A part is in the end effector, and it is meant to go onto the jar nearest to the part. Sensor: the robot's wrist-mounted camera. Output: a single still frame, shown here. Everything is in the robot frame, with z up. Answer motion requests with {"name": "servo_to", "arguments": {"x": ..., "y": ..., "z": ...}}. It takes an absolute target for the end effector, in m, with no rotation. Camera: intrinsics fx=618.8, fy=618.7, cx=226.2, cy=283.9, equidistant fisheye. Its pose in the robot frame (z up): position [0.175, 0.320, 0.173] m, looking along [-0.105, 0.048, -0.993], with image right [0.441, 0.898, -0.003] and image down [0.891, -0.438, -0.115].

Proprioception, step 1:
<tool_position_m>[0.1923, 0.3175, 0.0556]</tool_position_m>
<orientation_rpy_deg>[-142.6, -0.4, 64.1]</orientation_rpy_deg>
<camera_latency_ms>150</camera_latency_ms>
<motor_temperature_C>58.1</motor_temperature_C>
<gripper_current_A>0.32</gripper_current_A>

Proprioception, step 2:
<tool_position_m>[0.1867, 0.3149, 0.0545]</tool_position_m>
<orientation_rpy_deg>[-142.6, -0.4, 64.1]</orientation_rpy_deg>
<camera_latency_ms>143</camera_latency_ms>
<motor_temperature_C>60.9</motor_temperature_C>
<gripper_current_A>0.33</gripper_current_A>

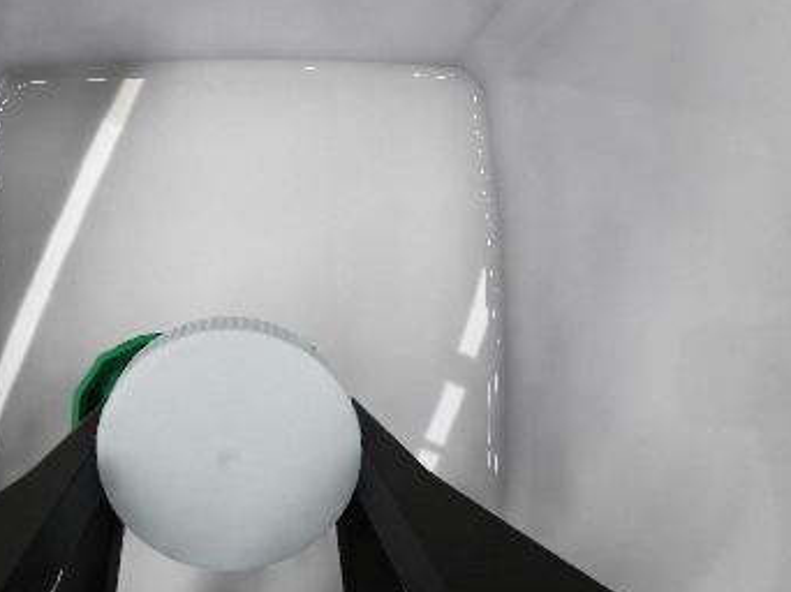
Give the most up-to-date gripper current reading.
0.33 A
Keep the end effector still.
{"name": "servo_to", "arguments": {"x": 0.1867, "y": 0.3149, "z": 0.0545}}
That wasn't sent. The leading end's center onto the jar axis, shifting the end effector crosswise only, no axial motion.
{"name": "servo_to", "arguments": {"x": 0.1804, "y": 0.3030, "z": 0.0545}}
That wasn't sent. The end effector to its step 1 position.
{"name": "servo_to", "arguments": {"x": 0.1923, "y": 0.3175, "z": 0.0556}}
